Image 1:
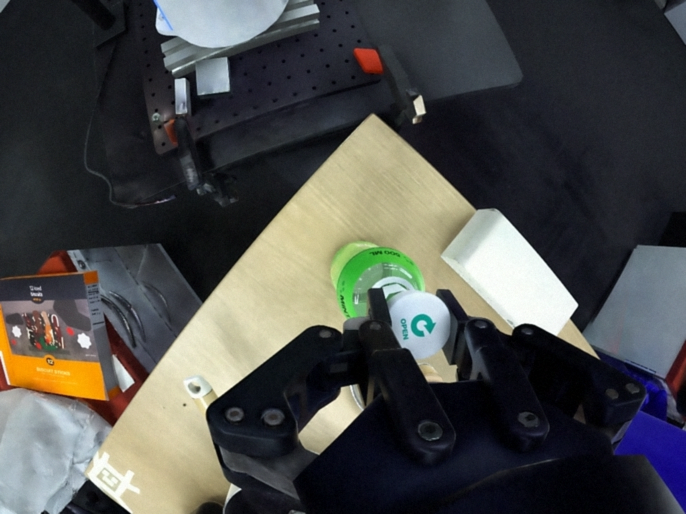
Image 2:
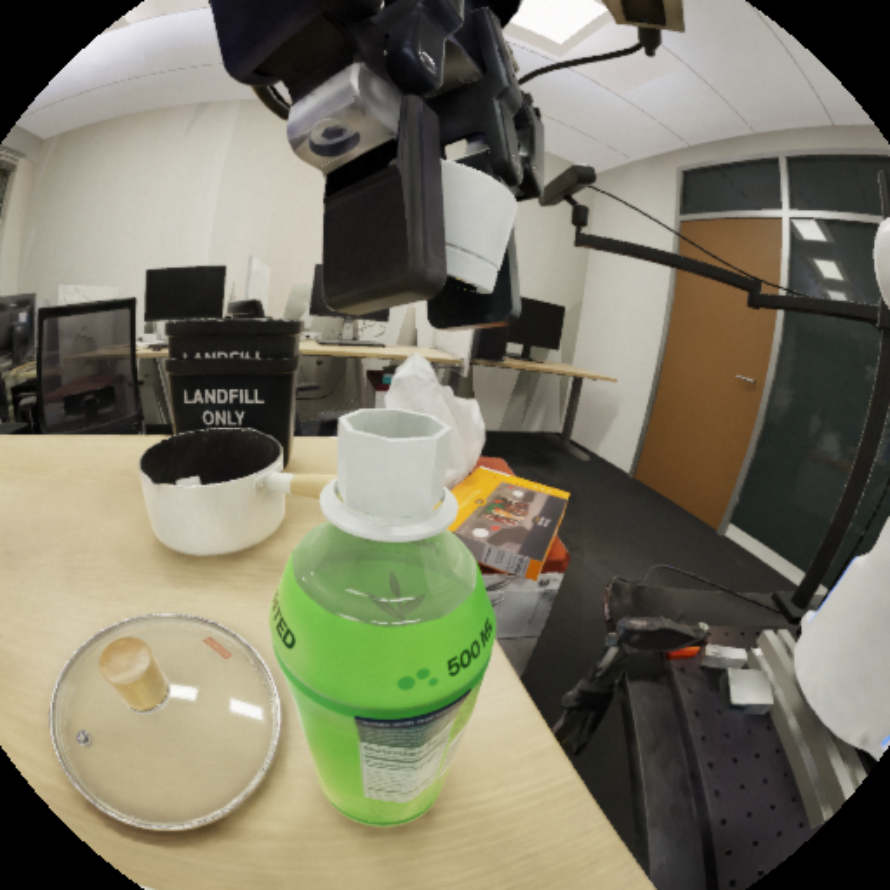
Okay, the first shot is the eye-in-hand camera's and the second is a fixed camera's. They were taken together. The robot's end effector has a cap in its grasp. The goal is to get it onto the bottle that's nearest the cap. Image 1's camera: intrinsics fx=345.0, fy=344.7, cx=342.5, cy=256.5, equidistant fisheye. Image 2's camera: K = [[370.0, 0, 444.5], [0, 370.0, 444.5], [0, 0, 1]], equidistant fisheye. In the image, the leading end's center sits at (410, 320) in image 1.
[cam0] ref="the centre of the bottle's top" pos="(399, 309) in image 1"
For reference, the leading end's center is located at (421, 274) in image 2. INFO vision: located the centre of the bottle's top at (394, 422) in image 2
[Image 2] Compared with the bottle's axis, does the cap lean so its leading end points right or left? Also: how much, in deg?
9° left
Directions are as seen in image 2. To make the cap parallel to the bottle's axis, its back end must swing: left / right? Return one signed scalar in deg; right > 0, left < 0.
-9
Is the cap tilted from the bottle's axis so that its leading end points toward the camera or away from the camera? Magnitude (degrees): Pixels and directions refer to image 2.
2° away
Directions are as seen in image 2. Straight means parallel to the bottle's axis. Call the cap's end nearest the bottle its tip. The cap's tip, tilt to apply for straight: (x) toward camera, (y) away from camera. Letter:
x
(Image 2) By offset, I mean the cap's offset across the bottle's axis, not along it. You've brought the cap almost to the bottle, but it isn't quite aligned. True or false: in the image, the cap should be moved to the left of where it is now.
True
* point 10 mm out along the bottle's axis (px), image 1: (403, 313)
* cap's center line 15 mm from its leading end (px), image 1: (416, 324)
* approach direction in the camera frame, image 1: [-0.06, -0.07, 1.00]
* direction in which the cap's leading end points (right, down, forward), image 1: [0.00, 0.08, 1.00]
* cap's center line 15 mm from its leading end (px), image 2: (442, 208)
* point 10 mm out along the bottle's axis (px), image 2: (398, 376)
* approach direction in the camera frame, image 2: [-0.12, 0.94, 0.32]
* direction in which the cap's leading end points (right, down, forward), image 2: [-0.28, 0.90, 0.33]
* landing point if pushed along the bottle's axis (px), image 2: (404, 422)
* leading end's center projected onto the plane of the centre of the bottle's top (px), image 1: (396, 306)
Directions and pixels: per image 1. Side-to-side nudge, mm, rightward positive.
2 mm
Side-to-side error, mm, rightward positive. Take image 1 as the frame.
-2 mm
